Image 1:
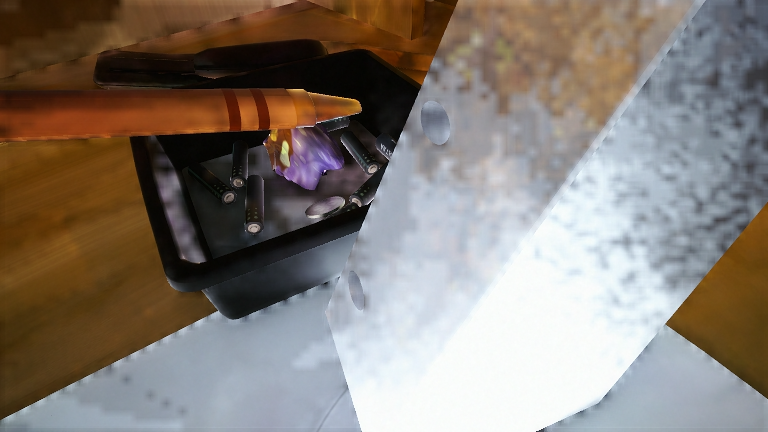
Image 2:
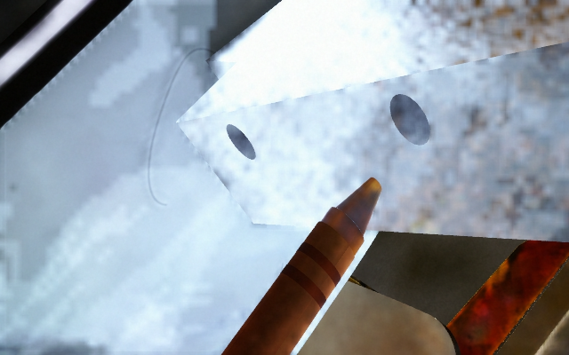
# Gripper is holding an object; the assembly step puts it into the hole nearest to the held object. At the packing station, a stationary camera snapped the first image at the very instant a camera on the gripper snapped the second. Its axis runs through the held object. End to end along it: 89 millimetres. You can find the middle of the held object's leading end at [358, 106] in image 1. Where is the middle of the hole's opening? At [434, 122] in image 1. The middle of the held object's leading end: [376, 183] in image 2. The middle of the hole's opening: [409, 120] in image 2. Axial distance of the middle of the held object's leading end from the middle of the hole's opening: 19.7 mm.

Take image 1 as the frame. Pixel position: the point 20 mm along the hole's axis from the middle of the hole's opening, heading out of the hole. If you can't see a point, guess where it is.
[355, 106]

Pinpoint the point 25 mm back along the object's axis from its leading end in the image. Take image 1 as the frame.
[231, 109]

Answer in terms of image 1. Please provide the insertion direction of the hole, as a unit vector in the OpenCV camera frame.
[0.87, 0.05, 0.49]

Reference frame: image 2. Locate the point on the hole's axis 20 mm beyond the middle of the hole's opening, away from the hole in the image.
[373, 182]

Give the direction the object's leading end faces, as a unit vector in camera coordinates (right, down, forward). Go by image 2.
[0.58, -0.73, 0.36]

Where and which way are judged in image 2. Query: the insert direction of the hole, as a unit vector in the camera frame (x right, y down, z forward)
[0.50, -0.68, 0.54]

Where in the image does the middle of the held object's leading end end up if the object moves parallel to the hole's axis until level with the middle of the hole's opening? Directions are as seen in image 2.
[412, 122]

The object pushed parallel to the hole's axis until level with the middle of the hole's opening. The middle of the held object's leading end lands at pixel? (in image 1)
[436, 121]

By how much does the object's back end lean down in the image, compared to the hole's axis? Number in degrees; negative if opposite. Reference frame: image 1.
11

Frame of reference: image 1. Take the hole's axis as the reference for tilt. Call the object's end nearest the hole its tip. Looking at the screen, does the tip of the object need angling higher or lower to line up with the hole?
Lower

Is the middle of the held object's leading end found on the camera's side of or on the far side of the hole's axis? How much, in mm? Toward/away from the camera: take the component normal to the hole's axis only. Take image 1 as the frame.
0.6 mm to the camera's side

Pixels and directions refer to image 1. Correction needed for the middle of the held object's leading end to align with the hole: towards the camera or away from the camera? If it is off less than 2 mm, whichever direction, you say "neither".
neither
